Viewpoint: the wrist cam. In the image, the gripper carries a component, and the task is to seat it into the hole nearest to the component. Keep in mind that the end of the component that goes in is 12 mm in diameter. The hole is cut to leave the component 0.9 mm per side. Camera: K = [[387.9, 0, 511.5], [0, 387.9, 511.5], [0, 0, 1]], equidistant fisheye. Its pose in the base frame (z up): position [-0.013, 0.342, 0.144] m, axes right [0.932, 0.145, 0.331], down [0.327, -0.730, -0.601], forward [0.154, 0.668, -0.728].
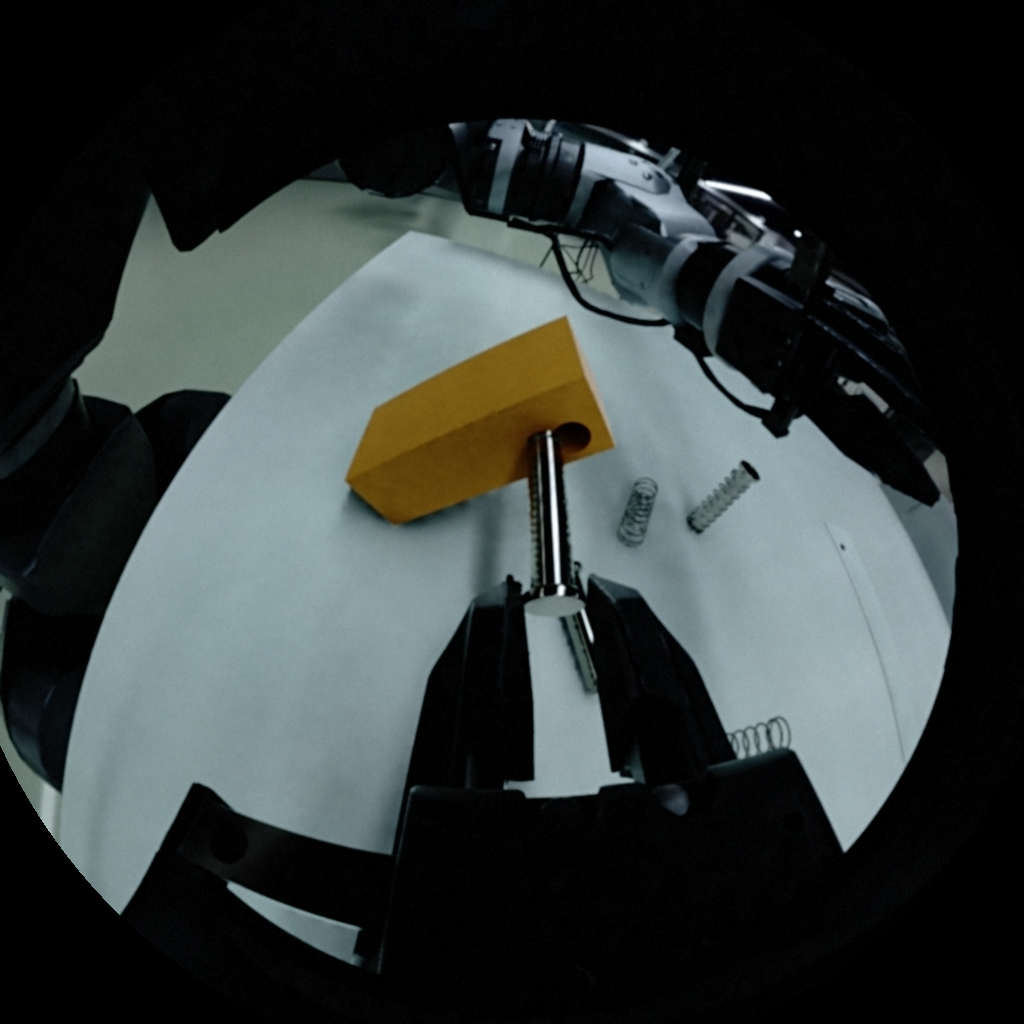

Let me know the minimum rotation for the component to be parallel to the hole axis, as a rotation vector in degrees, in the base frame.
[-6, -1, -2]
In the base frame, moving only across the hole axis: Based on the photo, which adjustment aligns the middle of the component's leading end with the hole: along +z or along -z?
+z
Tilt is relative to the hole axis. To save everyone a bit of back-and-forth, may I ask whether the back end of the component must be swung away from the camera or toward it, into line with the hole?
Toward
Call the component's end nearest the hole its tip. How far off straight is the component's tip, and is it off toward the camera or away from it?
6°, toward the camera
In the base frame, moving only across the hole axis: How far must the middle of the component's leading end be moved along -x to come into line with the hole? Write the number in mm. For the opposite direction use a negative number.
-8.2
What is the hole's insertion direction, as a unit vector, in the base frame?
[-0.15, 0.99, 0.00]
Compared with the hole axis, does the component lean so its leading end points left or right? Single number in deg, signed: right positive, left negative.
1
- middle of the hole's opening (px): [571, 438]
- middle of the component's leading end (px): [544, 442]
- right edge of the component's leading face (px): [561, 440]
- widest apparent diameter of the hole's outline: 40 px
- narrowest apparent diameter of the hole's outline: 31 px
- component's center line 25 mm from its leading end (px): [548, 502]
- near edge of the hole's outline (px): [569, 422]
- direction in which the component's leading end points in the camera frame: [0.00, -0.83, 0.55]
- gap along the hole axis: 0.8 mm
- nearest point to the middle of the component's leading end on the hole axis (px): [571, 439]
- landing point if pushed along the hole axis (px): [543, 440]
